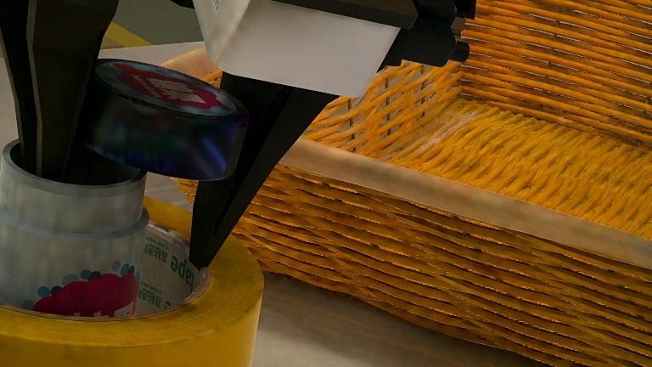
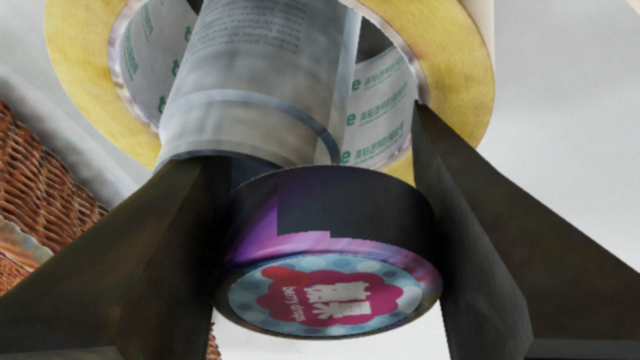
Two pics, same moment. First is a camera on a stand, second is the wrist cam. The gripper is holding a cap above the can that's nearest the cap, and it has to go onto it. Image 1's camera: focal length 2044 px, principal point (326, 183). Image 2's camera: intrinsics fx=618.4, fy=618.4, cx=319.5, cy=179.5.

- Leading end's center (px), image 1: (149, 146)
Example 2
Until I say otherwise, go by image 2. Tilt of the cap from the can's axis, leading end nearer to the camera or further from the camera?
Further
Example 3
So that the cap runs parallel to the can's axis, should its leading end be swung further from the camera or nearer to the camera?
Nearer
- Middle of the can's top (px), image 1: (75, 160)
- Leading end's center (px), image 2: (323, 228)
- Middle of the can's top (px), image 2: (237, 201)
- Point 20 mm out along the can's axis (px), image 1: (83, 91)
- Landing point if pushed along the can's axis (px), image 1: (147, 161)
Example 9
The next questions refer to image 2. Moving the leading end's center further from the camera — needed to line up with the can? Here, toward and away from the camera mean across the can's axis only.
Yes
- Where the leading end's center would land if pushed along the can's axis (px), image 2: (326, 211)
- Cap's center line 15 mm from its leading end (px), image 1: (164, 95)
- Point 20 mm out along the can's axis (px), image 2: (217, 281)
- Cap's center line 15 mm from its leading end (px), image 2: (325, 291)
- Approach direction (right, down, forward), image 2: [0.14, -0.83, 0.54]
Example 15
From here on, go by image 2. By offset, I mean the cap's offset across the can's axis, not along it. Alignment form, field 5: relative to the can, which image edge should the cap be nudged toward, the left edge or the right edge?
Left edge
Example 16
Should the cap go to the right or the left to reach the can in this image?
The left
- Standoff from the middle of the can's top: 4.6 mm
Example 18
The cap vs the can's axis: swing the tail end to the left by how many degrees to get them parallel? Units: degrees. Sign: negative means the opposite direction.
9
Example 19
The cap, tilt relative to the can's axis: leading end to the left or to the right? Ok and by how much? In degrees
Left, 9°
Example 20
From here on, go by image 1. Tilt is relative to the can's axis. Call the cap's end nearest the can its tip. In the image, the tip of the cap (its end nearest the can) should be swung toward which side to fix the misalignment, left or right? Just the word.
right
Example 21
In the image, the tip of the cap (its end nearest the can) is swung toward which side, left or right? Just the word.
left
